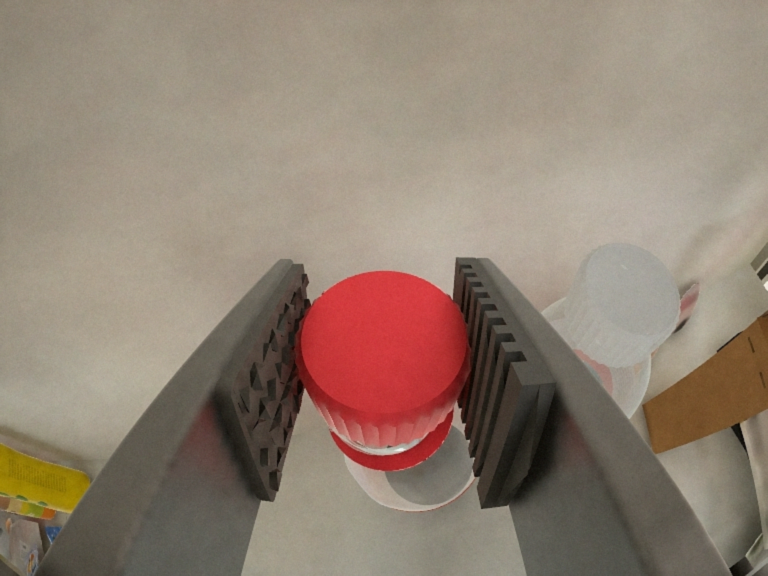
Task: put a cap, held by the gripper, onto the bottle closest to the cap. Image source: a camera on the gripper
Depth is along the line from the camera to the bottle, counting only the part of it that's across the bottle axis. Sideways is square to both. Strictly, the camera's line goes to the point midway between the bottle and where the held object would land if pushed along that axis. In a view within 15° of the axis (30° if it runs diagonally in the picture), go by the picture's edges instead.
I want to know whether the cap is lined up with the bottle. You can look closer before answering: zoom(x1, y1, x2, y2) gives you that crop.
zoom(280, 290, 500, 510)
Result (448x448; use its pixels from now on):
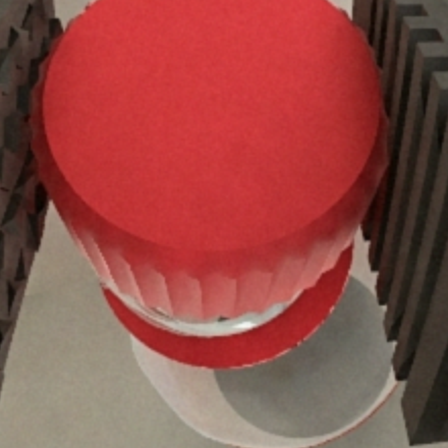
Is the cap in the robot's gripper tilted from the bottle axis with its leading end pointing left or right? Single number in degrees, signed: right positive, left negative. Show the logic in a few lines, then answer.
Leading end at [212, 173]
10 mm back along its center line: [211, 126]
If it were straight, that would be at [191, 135]
The difference has a component of 22.2 px right
At about 11.52 px/mm, that's 22.2 / 11.52 = 1.9 mm
Its top leans asin(1.9 / 10) = 11° that way, so its leading end points left
So: -11
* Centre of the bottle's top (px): [197, 203]
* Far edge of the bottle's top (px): [141, 111]
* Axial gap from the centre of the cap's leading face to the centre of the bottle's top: 3.6 mm
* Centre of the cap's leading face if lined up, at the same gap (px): [189, 193]
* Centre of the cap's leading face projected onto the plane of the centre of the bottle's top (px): [218, 185]
